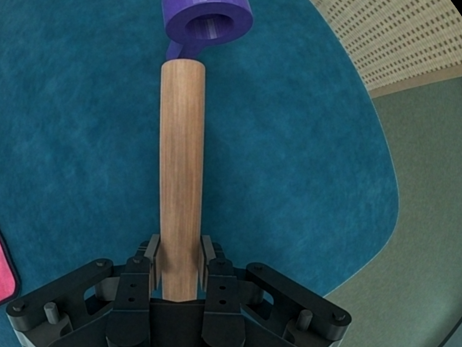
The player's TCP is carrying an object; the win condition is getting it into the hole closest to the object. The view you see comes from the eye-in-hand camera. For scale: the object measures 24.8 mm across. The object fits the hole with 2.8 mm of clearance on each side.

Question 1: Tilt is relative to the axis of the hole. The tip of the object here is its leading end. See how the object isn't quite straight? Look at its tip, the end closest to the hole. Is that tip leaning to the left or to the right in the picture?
Right
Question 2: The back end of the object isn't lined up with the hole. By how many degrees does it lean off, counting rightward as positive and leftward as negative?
-9°
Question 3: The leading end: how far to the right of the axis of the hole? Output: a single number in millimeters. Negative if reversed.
-18.9
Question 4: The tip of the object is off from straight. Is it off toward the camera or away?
toward
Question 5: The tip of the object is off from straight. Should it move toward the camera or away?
away
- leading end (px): (183, 64)
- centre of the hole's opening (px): (209, 27)
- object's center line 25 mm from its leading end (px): (182, 105)
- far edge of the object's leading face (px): (186, 69)
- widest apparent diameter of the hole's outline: 51 px
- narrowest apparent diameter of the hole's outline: 25 px
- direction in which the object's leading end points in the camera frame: [0.02, -0.96, -0.27]
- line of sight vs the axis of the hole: 58°
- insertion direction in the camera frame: [-0.13, -0.98, -0.16]
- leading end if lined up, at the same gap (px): (216, 60)
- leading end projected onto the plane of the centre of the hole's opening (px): (178, 31)
